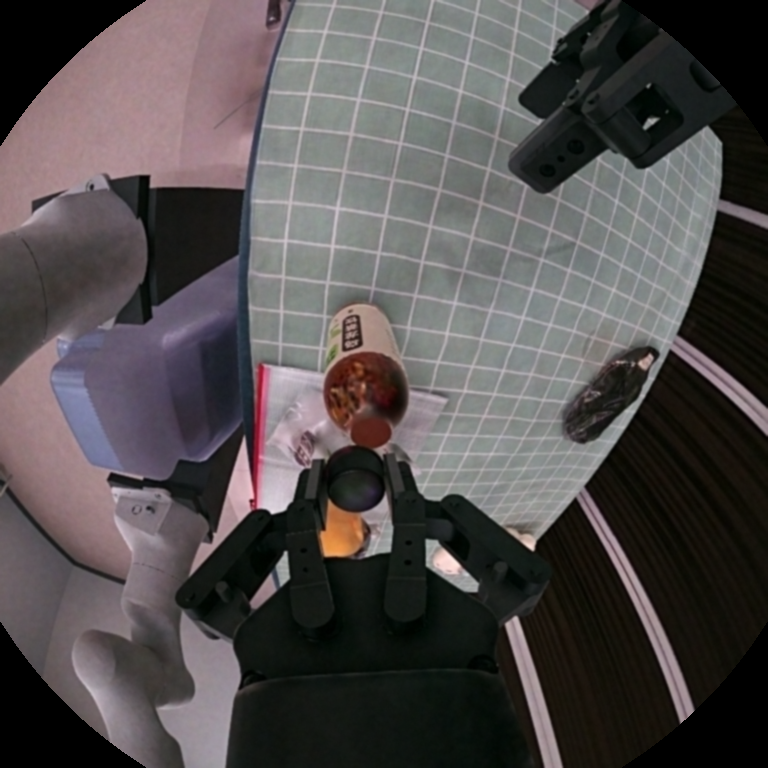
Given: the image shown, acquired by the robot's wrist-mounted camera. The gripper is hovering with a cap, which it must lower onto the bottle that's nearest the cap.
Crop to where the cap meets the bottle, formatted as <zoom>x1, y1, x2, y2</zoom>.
<zoom>300, 400, 430, 530</zoom>
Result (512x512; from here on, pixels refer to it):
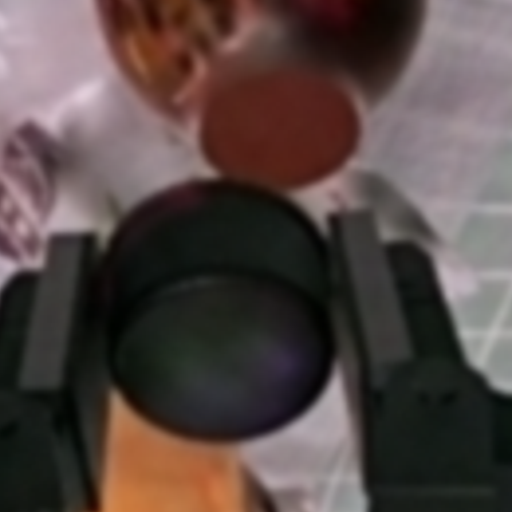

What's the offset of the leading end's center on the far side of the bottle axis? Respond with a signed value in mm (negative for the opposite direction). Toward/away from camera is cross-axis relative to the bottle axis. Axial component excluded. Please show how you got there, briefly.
Leading end at (216, 275), bottle at (280, 135)
Gap along the axis ≈ 27.2 mm
Pushed straight on, it lands at (208, 148)
Its miss has a component of 7.1 px away from the camera
Scale that way ≈ 4.56 px/mm
Offset = 7.1 / 4.56 = 1.6 mm
Final answer: +1.6

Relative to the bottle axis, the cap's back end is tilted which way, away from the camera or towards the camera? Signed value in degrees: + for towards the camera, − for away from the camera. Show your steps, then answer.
If it were straight, the cap would be seen about 49° from end-on
It's seen about 35° from end-on
Its back end leans 49 - 35 = 14° towards the camera, so its leading end points away from the camera
Final answer: +14

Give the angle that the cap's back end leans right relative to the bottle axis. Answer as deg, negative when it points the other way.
+1
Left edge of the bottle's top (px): (197, 141)
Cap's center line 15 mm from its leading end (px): (220, 338)
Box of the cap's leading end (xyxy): [99, 176, 331, 363]
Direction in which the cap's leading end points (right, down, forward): [-0.12, -0.33, 0.93]
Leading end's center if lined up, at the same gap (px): (295, 261)
